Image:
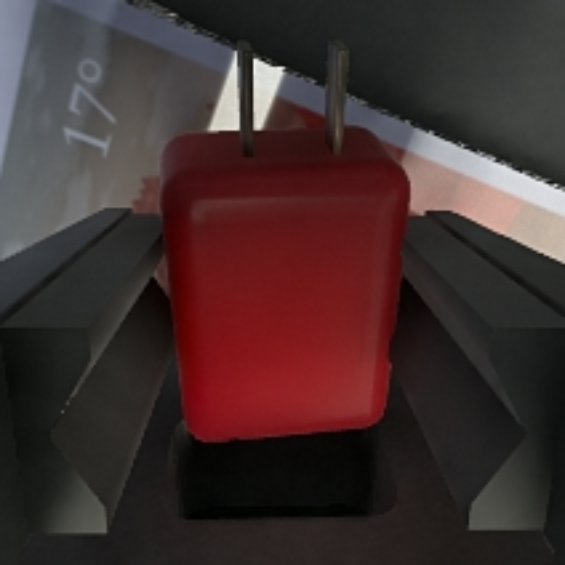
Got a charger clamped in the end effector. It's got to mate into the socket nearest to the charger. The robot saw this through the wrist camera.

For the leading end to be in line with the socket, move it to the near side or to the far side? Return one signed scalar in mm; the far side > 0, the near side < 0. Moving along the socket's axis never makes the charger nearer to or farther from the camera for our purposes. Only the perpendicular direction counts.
-12.3
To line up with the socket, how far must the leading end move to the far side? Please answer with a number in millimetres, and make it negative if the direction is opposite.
-12.3
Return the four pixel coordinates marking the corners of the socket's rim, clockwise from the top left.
(175, 415), (376, 412), (403, 515), (154, 520)
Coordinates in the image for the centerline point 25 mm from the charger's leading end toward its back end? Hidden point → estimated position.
(279, 288)
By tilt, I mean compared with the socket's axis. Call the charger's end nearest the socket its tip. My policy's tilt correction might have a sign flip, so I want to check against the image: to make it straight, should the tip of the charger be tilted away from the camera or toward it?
The tip should be tilted toward the camera.
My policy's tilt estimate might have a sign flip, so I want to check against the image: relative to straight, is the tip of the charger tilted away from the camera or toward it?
The tip is tilted away from the camera.
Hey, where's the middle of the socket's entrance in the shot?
(277, 460)
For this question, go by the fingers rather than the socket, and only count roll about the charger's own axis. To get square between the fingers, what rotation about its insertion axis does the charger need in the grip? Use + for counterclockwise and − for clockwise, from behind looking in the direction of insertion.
-6.2°
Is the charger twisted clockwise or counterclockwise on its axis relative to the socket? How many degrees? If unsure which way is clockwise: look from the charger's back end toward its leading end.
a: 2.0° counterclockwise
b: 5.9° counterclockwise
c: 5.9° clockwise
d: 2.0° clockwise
b
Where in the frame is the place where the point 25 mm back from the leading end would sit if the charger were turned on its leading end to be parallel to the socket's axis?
(280, 280)
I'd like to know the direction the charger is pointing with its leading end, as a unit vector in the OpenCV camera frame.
[0.00, 0.83, 0.56]
